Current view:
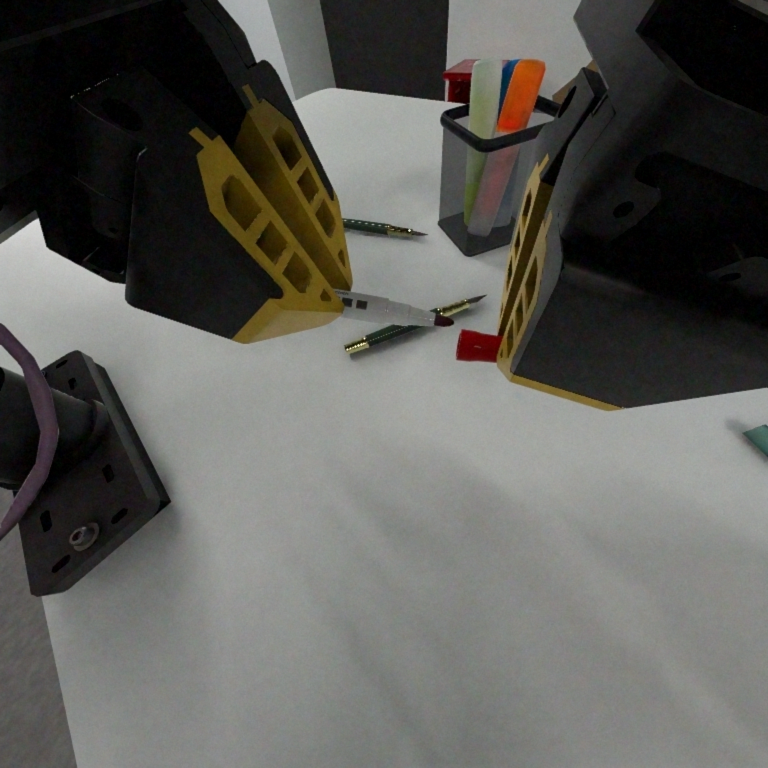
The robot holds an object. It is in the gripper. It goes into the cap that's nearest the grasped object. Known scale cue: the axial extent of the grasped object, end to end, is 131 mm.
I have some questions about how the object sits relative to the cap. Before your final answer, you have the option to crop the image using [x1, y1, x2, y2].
[350, 260, 480, 390]
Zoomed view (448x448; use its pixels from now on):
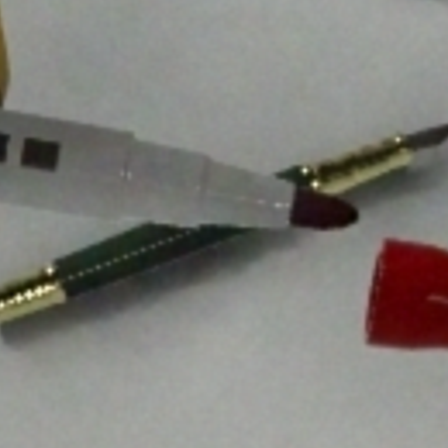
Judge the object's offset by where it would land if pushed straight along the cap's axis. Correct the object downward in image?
Yes
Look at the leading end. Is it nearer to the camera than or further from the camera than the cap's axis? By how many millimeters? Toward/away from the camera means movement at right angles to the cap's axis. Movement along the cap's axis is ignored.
Unclear from this view: somewhere between 7.0 mm nearer and 17.0 mm further. I'd look again from closer, or from another side.
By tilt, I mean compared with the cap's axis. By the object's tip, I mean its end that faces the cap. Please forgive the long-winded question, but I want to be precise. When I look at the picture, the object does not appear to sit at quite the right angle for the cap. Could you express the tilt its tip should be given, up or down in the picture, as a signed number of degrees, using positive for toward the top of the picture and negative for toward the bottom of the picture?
+3°
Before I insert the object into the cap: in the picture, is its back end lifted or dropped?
Lifted
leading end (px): [358, 217]
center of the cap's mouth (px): [373, 292]
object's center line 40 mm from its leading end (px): [44, 164]
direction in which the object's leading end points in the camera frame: [0.98, 0.19, -0.07]
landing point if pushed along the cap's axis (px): [387, 221]
